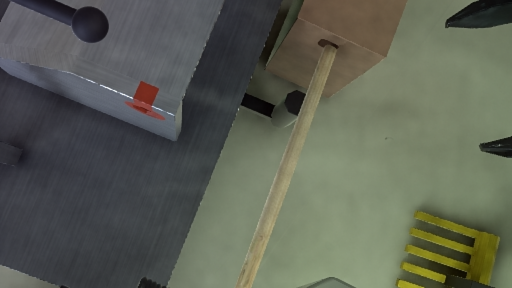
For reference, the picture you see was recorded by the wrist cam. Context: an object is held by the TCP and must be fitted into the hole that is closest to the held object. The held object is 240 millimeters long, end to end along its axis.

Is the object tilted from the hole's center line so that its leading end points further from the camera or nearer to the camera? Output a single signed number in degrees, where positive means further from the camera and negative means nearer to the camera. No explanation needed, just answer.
+24
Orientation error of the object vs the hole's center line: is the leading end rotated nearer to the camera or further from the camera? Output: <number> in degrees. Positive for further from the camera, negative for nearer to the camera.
+24
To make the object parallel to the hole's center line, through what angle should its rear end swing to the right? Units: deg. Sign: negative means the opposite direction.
-1
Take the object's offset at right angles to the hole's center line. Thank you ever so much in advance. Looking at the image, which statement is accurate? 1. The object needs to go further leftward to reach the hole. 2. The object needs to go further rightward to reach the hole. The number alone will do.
1
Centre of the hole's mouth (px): [328, 45]
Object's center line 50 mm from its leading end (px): [308, 109]
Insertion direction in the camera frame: [0.37, -0.91, 0.17]
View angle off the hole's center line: 67°
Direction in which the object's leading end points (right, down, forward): [0.32, -0.76, 0.56]
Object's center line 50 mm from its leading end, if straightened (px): [300, 124]
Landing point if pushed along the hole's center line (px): [332, 44]
